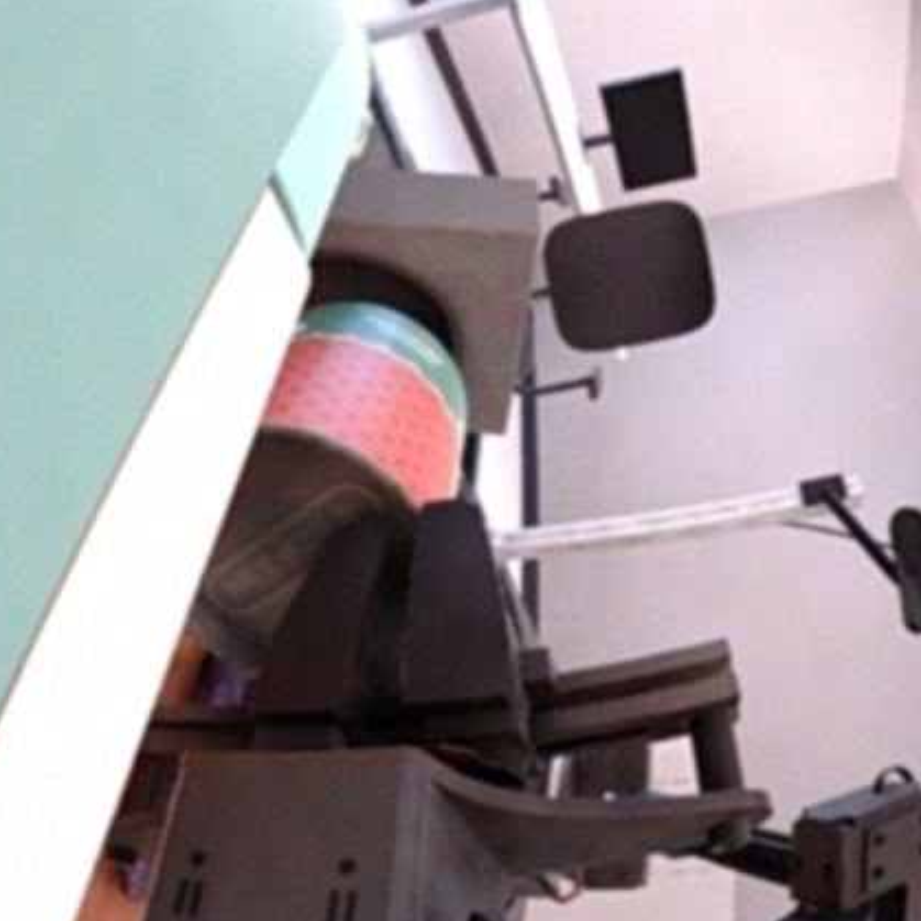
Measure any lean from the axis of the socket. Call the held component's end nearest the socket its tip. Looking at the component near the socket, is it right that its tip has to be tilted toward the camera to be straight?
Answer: Yes
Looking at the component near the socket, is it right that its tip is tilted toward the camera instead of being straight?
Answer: No
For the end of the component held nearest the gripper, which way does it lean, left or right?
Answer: left
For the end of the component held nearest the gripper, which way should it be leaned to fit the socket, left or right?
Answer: right
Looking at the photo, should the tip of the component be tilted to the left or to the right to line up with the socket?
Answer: To the left.
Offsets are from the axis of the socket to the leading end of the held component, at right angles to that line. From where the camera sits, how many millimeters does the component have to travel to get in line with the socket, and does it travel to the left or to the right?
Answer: 7.2 mm, to the left
